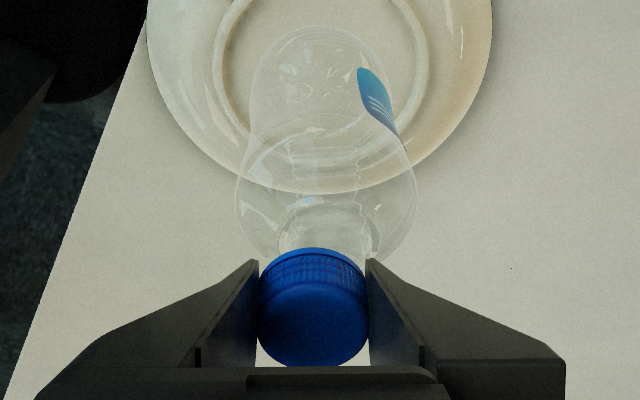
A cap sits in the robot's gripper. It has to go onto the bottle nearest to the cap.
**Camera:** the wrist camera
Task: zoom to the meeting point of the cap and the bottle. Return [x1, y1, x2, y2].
[170, 170, 400, 400]
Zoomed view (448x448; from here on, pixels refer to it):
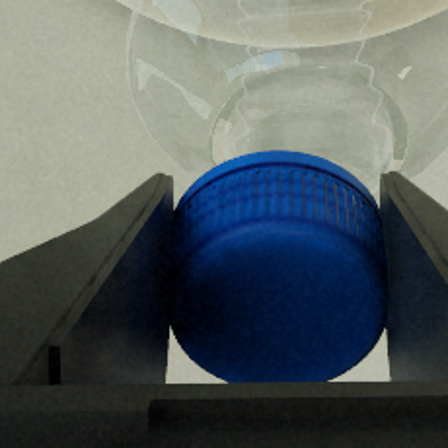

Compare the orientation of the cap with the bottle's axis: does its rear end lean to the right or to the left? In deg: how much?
0°

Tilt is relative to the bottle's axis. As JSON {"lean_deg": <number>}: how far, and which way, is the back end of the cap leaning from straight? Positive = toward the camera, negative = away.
{"lean_deg": 4}

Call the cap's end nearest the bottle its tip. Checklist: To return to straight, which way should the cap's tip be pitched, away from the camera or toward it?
The tip should be pitched 4° toward the camera.

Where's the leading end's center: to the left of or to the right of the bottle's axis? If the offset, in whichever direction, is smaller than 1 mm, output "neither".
left
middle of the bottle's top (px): (313, 216)
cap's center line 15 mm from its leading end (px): (278, 307)
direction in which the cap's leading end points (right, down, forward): [-0.03, -0.51, 0.86]
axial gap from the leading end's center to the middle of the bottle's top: 4 mm
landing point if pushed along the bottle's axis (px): (276, 218)
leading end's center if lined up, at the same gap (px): (314, 235)
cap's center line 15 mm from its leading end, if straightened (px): (278, 313)
